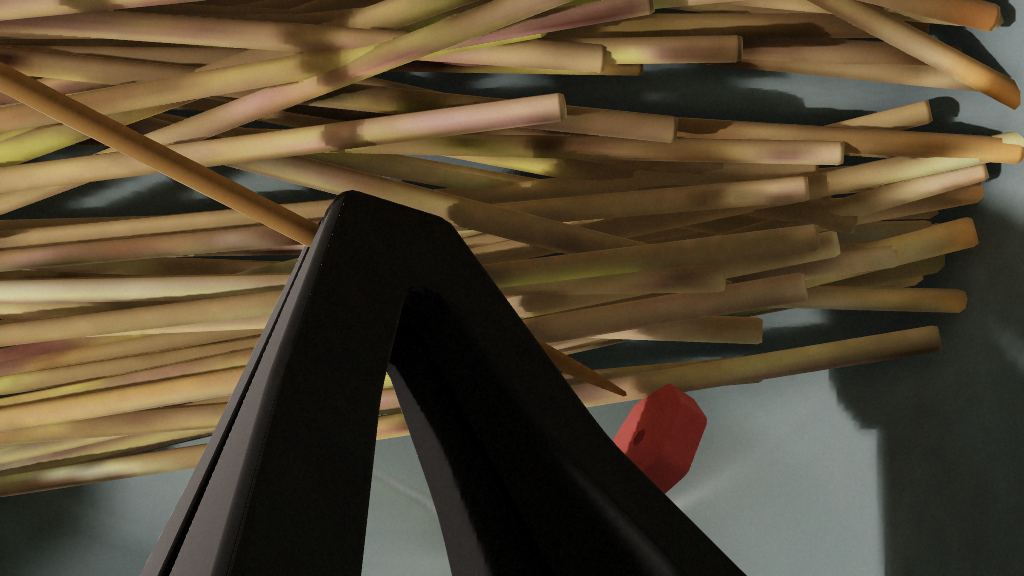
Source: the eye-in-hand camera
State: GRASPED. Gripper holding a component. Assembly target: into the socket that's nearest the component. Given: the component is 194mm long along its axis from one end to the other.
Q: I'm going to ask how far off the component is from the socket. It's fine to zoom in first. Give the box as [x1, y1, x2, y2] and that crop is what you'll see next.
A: [530, 350, 670, 490]
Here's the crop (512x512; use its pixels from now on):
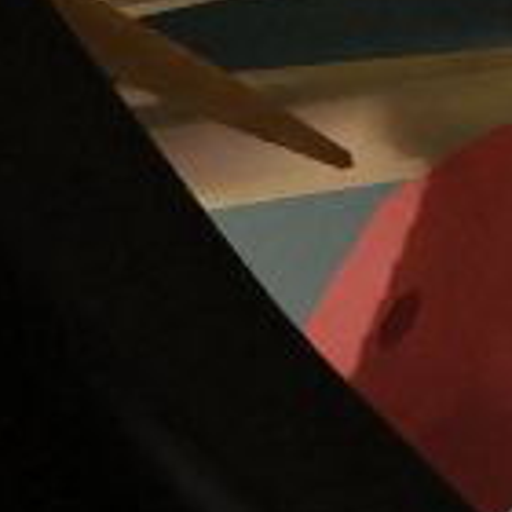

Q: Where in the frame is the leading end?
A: (354,165)

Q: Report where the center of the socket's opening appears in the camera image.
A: (399,319)

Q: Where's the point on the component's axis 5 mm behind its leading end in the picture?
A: (230,102)

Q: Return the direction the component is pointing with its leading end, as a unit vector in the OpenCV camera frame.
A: [0.83, 0.44, 0.34]

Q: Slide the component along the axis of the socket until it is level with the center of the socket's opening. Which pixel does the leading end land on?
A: (425,214)

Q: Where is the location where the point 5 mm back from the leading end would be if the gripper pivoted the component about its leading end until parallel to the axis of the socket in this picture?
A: (234,84)

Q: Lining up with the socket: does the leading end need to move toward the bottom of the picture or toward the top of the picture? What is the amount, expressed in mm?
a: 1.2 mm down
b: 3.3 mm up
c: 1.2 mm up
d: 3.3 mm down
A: d

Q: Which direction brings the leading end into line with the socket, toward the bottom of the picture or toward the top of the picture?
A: down

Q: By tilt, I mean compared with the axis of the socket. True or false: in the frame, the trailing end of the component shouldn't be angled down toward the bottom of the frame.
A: True

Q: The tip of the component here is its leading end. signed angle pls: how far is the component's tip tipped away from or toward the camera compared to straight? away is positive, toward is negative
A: +6°

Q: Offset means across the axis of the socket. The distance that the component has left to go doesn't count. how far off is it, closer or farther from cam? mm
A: farther, 3.1 mm
